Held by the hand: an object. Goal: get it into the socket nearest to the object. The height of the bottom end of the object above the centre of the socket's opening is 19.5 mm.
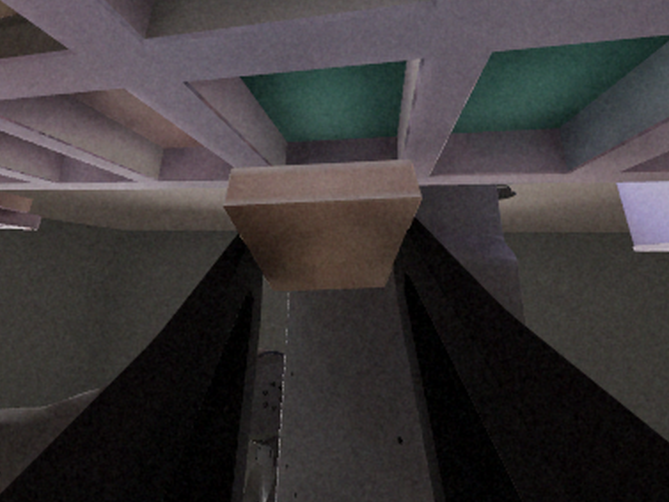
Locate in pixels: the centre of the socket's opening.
[324, 143]

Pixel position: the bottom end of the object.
[324, 224]

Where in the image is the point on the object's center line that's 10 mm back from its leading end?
[326, 258]

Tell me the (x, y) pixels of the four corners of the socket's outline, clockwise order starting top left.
[184, 82], [422, 59], [399, 175], [283, 178]

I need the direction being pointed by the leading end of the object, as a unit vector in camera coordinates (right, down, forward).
[-0.02, -0.80, 0.59]

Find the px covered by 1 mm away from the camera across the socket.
1.6

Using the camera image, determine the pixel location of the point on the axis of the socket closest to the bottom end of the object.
[321, 217]

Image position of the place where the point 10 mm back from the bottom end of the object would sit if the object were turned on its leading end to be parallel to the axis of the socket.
[323, 261]

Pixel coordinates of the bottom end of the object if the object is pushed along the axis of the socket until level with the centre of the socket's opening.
[327, 159]

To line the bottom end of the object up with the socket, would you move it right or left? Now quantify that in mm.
Left, 0.8 mm

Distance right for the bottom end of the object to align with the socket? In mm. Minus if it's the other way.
-0.8

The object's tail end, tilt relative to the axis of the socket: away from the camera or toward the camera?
Toward

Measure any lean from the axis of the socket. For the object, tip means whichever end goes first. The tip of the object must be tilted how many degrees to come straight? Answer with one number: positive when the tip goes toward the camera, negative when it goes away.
+20.8°

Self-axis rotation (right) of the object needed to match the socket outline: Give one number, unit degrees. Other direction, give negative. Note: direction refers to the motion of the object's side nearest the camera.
-8.5

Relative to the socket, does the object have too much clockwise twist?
Yes.

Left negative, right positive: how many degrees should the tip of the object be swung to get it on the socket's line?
3.4°

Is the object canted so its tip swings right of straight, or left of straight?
Left

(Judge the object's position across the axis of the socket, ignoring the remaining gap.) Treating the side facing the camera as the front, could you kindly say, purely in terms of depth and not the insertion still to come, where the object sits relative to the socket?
Behind it

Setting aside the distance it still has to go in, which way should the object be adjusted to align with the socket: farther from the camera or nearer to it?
Nearer
